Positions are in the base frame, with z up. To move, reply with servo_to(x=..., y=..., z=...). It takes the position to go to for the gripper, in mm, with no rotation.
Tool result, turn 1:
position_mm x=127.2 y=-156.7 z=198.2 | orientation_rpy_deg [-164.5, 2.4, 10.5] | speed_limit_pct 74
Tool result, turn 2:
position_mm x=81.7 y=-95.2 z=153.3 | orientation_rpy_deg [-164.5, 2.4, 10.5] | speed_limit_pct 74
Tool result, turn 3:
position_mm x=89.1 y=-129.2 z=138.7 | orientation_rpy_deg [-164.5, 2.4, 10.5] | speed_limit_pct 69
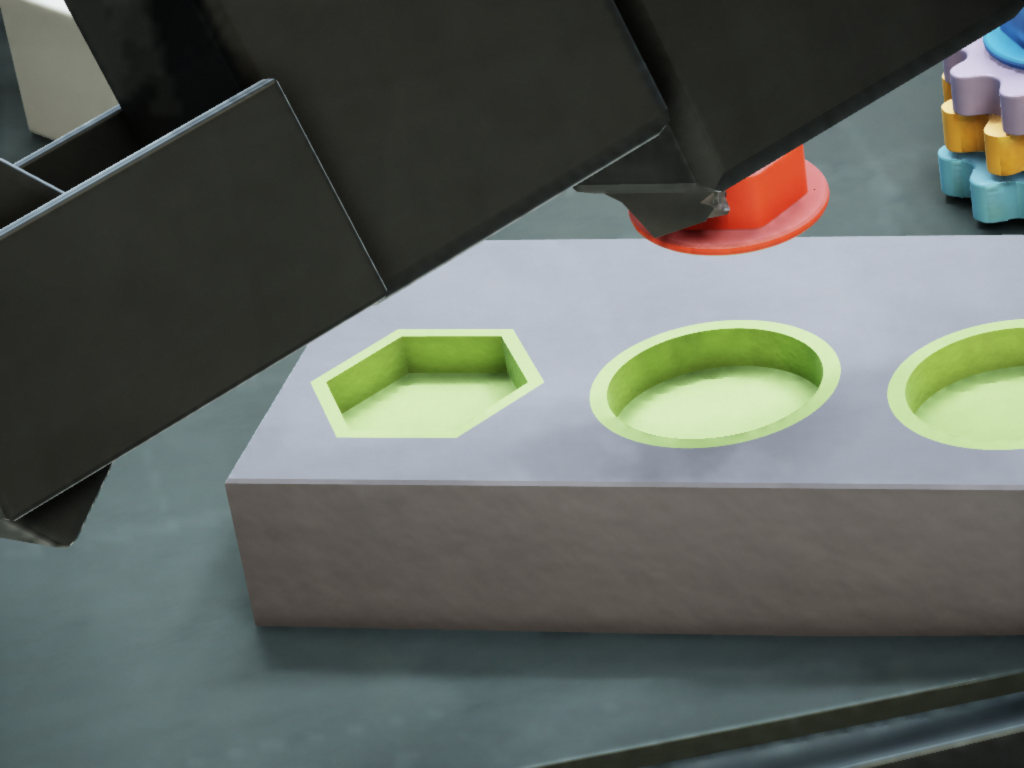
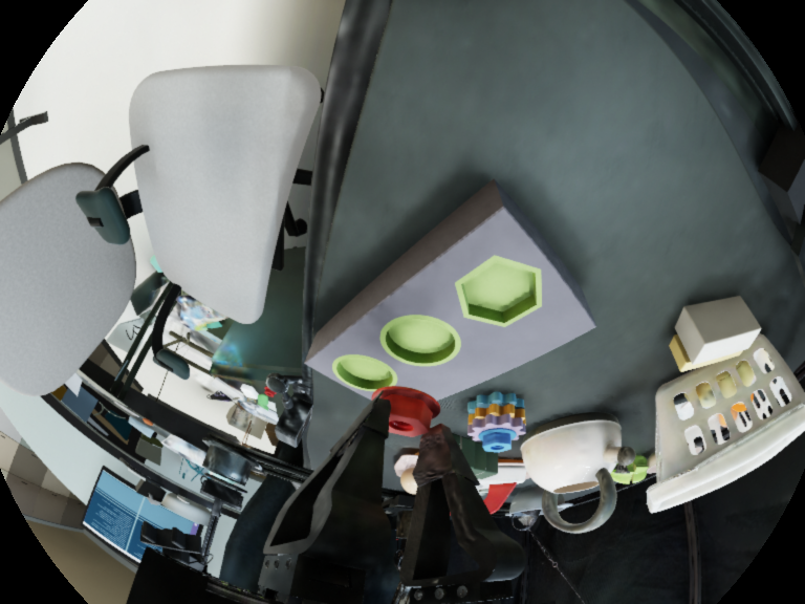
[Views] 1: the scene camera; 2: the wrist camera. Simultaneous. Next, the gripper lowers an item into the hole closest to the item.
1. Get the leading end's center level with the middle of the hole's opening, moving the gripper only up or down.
servo_to(x=89.1, y=-129.2, z=104.6)
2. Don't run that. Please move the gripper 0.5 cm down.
servo_to(x=89.1, y=-129.2, z=133.7)
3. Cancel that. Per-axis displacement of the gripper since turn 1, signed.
x=-38.1 y=27.5 z=-59.5
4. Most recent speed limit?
69%
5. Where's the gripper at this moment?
x=89.1 y=-129.2 z=138.7
